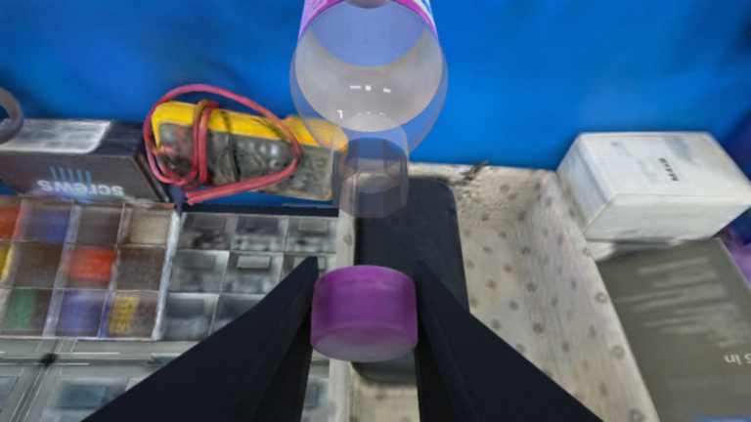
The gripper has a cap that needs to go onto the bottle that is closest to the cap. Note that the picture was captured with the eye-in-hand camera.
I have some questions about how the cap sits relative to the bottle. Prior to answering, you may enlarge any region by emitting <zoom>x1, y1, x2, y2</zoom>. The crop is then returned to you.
<zoom>220, 100, 520, 400</zoom>
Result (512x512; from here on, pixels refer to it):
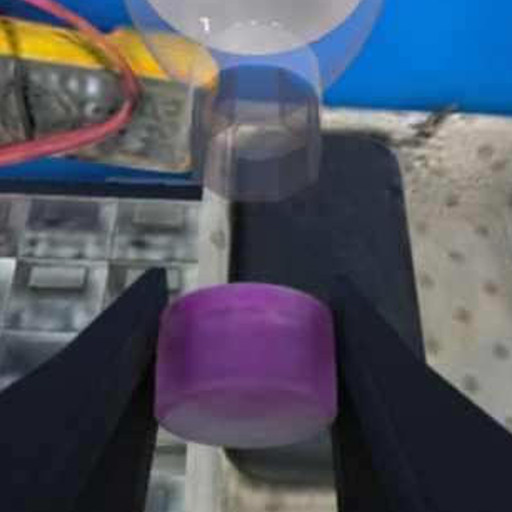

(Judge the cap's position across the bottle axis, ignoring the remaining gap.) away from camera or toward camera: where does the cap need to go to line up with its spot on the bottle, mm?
toward camera, 14 mm

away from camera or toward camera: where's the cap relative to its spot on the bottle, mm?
away from camera, 14 mm

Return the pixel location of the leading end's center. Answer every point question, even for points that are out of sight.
[246, 324]

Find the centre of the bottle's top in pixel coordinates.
[255, 164]

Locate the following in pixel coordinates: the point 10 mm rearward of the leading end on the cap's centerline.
[246, 380]

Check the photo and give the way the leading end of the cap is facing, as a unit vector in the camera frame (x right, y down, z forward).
[-0.01, -0.79, 0.61]

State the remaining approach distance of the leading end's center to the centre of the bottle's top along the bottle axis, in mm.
24 mm

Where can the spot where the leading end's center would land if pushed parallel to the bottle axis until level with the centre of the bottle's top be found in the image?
[246, 210]

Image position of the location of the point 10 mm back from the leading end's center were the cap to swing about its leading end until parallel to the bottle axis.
[246, 380]

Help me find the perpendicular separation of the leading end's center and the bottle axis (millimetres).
14
